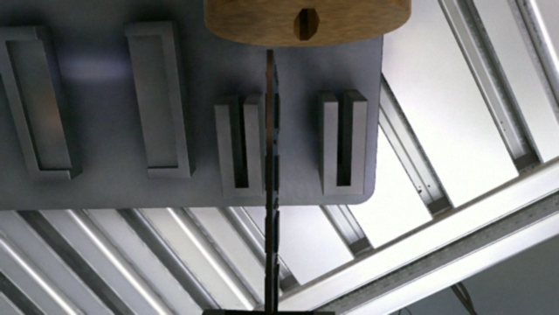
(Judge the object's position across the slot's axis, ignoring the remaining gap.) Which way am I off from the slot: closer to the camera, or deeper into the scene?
Closer to the camera.
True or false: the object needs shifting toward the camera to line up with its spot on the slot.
False
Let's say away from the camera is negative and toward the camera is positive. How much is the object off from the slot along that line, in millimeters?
+6.5 mm
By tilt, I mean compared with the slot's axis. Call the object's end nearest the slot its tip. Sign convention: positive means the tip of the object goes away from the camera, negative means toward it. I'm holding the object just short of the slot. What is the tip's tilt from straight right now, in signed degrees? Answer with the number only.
4
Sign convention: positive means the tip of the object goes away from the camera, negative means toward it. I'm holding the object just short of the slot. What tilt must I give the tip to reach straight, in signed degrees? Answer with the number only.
-4
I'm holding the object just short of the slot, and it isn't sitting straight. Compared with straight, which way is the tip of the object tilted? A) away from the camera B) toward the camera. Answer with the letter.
A
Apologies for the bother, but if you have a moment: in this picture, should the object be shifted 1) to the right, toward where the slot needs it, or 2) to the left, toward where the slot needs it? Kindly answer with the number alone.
1
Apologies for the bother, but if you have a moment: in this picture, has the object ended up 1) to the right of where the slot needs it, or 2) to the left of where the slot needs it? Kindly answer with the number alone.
2
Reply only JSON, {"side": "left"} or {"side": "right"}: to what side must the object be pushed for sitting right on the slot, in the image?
{"side": "right"}
